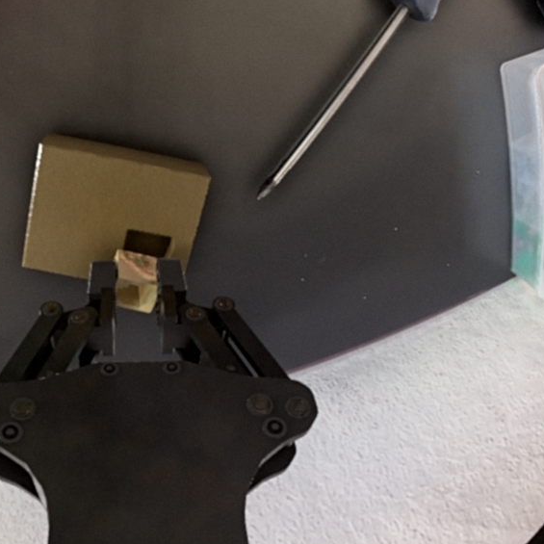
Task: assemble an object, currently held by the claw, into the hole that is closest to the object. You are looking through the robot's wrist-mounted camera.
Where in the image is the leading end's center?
(133, 267)
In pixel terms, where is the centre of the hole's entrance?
(147, 251)
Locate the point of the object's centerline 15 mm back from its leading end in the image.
(135, 294)
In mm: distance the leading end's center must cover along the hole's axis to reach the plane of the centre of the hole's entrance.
4 mm
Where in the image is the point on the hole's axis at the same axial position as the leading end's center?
(148, 255)
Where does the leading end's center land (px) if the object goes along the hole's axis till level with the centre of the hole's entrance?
(133, 262)
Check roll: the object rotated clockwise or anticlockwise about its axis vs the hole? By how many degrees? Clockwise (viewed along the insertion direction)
Clockwise, 5°
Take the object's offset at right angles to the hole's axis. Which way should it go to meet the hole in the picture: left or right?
Right
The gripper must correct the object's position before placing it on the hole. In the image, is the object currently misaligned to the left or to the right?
To the left
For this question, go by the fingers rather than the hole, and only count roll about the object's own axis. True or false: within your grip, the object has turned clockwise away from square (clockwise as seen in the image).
True
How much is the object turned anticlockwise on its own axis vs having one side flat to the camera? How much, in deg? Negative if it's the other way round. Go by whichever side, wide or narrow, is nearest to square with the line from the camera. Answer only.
-20
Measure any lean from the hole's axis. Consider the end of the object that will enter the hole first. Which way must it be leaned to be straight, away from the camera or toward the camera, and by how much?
Away from the camera, 13°
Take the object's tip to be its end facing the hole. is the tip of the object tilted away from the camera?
no
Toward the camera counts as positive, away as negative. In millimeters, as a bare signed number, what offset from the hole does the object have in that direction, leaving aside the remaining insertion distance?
-4
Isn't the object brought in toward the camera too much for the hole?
No
